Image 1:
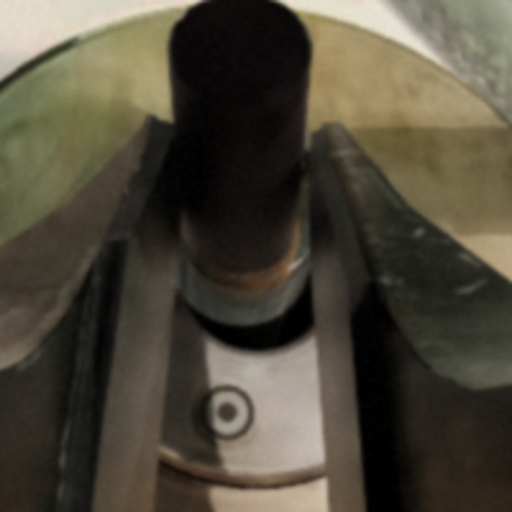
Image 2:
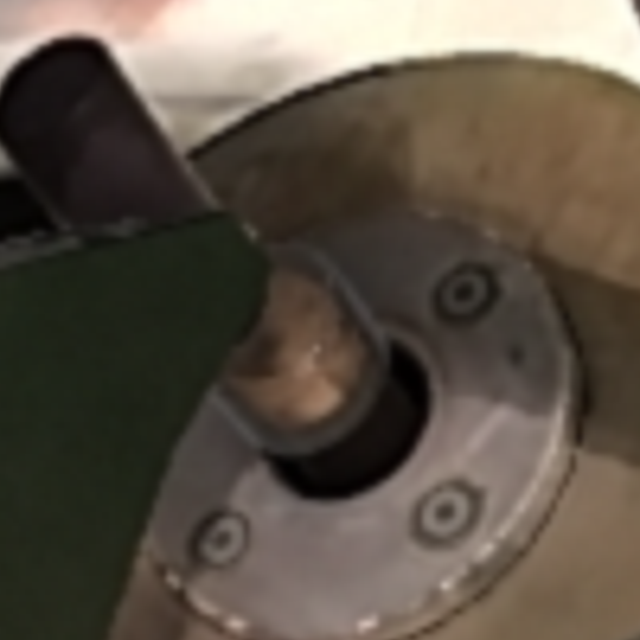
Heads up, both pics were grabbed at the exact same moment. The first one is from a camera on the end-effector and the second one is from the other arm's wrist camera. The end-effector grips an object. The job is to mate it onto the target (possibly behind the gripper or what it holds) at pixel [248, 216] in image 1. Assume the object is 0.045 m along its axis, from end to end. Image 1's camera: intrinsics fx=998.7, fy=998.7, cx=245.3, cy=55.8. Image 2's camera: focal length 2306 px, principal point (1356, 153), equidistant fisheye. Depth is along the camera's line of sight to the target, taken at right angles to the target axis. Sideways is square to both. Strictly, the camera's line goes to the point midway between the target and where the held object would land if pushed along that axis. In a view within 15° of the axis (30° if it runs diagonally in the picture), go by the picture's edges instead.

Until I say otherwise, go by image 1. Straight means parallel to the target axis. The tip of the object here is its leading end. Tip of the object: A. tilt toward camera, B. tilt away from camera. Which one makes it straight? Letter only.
B
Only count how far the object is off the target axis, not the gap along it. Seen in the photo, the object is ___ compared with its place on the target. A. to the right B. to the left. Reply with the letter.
B
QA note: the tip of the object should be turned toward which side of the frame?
Left
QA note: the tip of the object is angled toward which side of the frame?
Right
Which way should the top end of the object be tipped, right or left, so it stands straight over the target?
It should be tipped right.
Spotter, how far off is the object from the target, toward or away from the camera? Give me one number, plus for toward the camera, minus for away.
+4.6 mm
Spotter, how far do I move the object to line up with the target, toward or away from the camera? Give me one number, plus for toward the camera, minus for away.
-4.6 mm
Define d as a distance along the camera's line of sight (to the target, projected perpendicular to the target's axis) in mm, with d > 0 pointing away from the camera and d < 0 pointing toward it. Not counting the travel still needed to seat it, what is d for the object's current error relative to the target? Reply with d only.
-4.6
